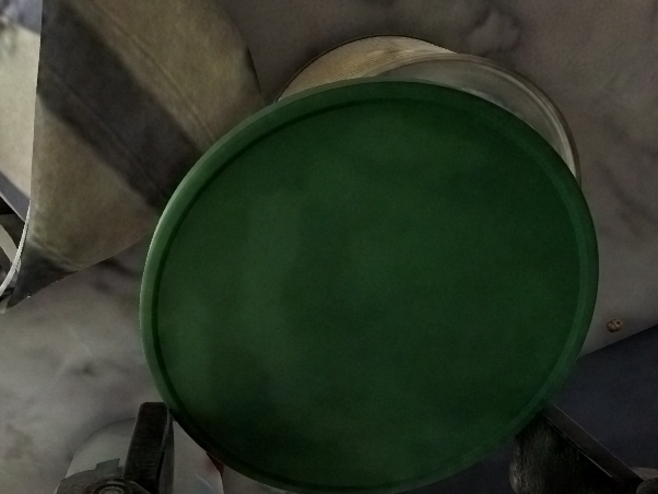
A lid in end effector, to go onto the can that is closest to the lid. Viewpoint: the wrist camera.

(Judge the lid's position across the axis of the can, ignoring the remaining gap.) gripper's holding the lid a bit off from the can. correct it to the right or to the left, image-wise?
to the right
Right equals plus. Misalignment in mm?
-27.0 mm
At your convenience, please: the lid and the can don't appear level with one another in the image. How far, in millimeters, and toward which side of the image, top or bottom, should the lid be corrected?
Toward the top, 0.8 mm
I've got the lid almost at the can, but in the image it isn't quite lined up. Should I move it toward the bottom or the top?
top
